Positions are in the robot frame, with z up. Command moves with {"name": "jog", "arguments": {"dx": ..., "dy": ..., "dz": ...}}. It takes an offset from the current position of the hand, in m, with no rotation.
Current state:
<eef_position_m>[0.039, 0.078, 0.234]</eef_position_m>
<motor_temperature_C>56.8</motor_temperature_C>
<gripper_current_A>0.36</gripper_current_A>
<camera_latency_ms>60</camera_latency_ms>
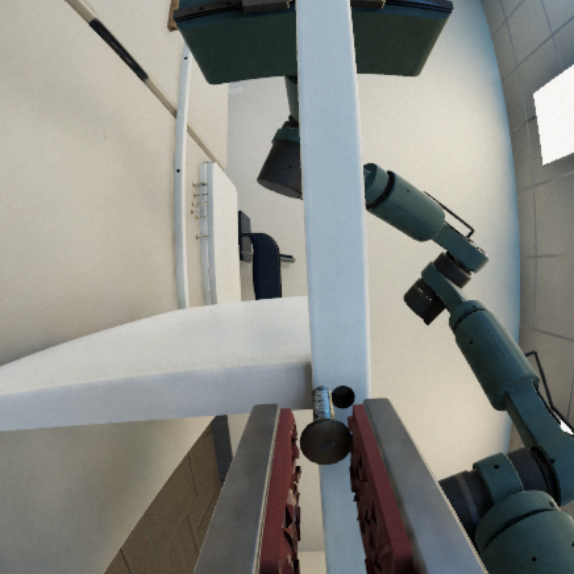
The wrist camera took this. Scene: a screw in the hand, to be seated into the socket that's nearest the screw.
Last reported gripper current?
0.36 A

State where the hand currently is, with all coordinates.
[0.039, 0.078, 0.234]
